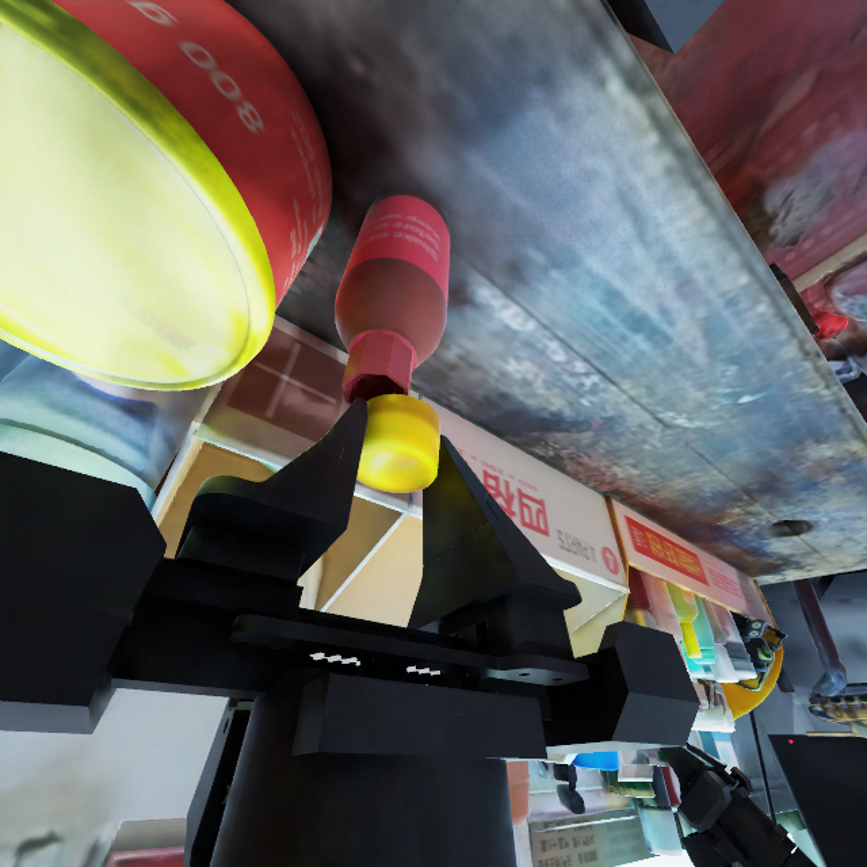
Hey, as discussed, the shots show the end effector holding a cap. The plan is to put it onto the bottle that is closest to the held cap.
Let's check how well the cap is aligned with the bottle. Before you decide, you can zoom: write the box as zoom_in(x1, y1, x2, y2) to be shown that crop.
zoom_in(320, 310, 530, 520)
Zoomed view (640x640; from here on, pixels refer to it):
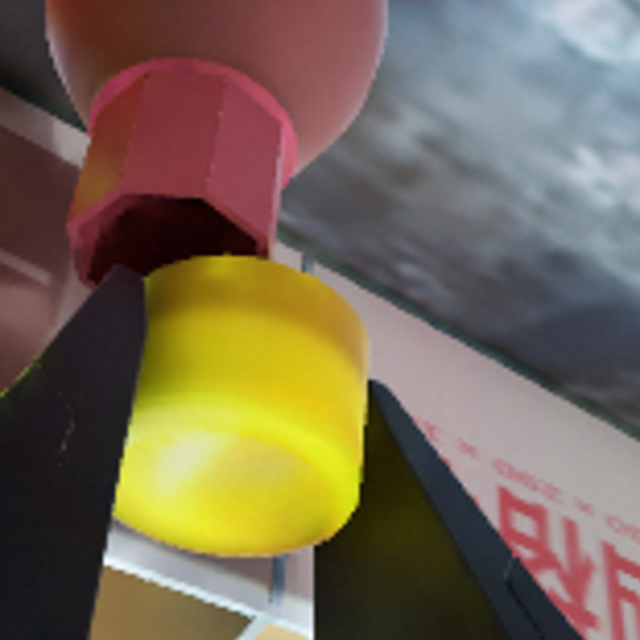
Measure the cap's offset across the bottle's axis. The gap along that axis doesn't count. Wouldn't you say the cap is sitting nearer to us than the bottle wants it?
No
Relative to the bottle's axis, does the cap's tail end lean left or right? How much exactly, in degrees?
Left, 1 degree
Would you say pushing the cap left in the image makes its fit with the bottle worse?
No
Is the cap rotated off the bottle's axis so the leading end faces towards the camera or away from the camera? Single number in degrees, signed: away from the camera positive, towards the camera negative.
0
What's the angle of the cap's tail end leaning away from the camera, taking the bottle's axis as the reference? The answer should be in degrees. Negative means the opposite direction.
0
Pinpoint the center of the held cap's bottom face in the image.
(246, 331)
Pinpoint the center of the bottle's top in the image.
(170, 260)
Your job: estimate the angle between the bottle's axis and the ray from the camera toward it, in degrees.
48 degrees
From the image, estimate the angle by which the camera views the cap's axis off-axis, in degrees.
51 degrees
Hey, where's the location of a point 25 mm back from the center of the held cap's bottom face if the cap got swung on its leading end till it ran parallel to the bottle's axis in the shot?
(225, 487)
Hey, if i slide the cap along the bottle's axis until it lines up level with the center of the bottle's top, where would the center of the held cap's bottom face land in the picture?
(250, 295)
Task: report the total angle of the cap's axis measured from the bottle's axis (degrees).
1 degree
